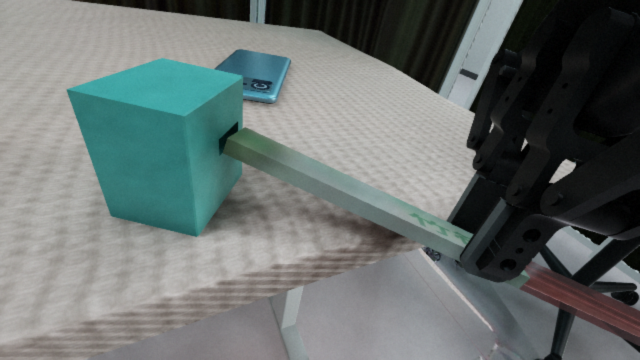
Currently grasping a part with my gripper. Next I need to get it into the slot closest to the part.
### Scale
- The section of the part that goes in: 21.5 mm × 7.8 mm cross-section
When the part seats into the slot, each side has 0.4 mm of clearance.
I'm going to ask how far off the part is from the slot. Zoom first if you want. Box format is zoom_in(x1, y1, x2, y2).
zoom_in(200, 60, 420, 280)
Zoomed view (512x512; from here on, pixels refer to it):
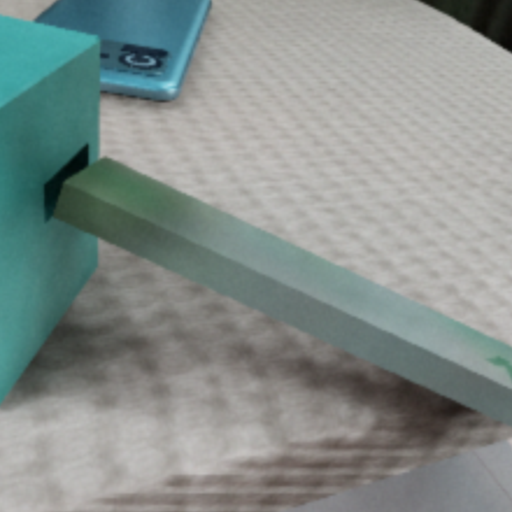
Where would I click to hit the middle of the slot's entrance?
(68, 180)
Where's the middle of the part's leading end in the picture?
(79, 184)
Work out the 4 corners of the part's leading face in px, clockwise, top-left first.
(63, 181), (104, 155), (93, 186), (52, 216)
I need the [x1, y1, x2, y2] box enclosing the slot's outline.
[43, 141, 89, 223]
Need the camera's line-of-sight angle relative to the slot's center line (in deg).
69°
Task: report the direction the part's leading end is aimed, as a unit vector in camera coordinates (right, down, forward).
[-0.91, -0.42, -0.07]
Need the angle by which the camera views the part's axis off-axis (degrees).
75°
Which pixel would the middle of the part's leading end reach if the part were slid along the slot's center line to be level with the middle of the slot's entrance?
(66, 180)
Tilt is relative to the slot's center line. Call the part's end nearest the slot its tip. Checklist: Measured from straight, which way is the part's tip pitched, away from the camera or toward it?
The tip is pitched 5° toward the camera.
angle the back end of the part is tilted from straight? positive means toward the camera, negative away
-5°
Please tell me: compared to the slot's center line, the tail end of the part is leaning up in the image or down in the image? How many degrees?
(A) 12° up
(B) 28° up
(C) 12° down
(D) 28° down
C
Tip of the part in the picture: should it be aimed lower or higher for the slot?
lower
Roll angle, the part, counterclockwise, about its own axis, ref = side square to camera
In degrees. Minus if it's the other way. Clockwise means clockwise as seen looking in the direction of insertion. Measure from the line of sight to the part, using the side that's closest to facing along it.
25
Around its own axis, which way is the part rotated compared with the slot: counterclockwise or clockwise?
clockwise
